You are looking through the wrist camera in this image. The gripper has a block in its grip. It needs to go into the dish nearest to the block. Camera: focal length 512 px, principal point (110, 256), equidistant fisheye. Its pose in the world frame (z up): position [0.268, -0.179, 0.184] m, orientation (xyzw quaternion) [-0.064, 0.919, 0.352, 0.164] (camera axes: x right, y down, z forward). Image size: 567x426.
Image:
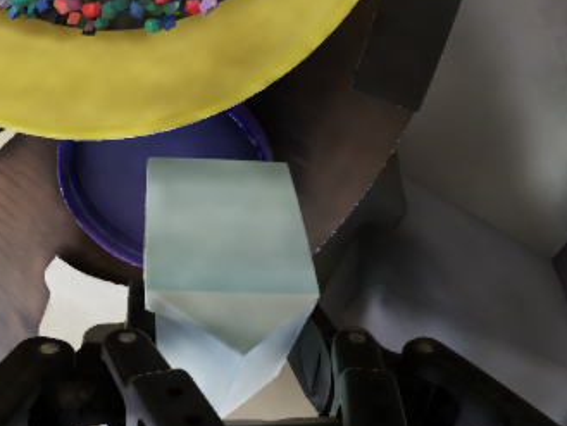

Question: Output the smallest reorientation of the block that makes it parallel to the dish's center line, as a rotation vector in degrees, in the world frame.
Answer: [10, 16, 0]
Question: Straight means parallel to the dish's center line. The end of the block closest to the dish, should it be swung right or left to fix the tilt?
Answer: It should be swung right.
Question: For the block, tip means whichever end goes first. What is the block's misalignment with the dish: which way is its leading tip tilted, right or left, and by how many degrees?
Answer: Left, 18 degrees
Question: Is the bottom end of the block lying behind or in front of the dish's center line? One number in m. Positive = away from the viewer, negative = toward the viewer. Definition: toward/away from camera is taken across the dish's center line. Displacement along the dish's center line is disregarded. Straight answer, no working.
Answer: -0.011
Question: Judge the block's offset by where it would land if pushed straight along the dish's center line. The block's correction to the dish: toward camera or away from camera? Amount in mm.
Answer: Away from camera, 11 mm.
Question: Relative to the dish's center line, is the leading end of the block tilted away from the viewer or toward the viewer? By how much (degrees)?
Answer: 6° toward
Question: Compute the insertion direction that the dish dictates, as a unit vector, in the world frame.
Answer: [0.00, 0.00, -1.00]
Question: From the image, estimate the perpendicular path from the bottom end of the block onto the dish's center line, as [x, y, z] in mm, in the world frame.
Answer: [23.5, 5.6, 0.0]
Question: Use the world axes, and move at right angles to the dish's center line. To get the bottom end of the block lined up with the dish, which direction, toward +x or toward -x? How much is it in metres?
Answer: 0.024 m +x
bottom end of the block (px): (210, 209)
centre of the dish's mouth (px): (158, 188)
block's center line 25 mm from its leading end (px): (214, 263)
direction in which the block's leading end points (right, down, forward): [0.07, -0.78, 0.62]
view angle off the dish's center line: 36°
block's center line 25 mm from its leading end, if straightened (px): (195, 251)
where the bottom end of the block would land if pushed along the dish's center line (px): (217, 189)
